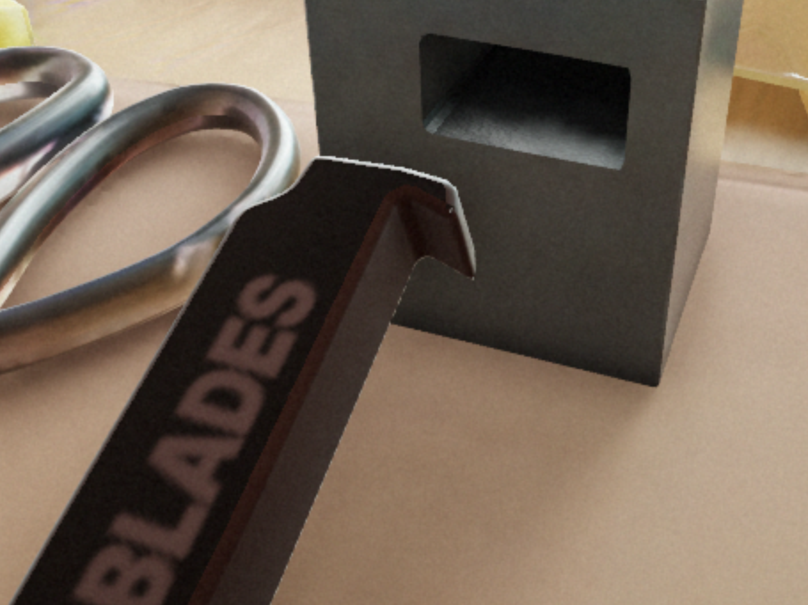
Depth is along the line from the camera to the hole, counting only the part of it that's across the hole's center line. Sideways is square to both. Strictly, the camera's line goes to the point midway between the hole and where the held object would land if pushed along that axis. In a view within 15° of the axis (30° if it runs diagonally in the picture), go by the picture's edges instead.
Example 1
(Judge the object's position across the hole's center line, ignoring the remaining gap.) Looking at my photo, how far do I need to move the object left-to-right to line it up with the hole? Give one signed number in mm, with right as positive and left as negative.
+7.3 mm
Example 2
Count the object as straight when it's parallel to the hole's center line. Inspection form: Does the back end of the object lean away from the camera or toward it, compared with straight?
The back end leans 10.7° away from the camera.
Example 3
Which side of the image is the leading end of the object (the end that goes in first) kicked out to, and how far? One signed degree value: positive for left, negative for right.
9.8°
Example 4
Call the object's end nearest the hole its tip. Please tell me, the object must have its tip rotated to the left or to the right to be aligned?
To the right.
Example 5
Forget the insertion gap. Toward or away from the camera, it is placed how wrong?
Too far away from the camera
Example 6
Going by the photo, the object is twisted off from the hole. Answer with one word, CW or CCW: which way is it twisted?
CCW
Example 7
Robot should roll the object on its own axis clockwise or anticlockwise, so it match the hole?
clockwise
